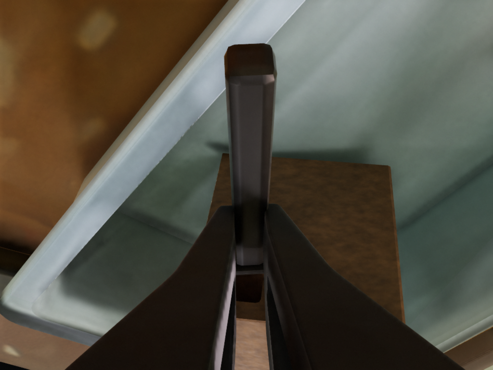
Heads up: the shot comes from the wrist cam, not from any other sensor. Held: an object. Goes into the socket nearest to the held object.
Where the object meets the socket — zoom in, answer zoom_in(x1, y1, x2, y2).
zoom_in(90, 100, 340, 350)
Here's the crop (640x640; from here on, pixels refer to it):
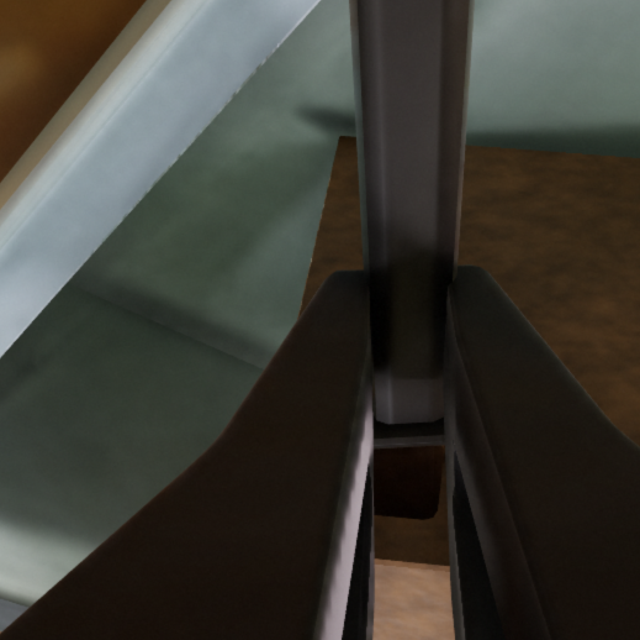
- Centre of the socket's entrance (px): [375, 471]
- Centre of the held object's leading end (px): [392, 410]
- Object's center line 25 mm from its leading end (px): [390, 286]
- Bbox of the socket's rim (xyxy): [300, 425, 446, 521]
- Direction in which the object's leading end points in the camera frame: [0.00, 0.50, 0.86]
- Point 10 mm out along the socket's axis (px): [373, 404]
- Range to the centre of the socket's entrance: 13.6 cm
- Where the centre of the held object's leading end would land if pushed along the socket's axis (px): [393, 441]
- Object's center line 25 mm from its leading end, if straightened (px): [389, 216]
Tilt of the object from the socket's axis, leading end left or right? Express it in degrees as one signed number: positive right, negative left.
0
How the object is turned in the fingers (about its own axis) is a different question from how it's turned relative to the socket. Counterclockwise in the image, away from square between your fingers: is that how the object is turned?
Yes
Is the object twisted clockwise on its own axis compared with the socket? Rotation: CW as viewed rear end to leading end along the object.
No
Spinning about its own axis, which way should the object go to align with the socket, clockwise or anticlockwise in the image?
It should go clockwise.
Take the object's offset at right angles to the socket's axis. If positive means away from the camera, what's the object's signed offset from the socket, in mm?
+3 mm
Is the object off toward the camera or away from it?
away
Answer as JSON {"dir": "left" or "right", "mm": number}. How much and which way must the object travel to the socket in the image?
{"dir": "left", "mm": 2}
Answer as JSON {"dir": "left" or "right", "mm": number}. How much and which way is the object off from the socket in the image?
{"dir": "right", "mm": 2}
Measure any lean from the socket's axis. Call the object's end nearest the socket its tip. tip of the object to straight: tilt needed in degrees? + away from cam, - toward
-16°
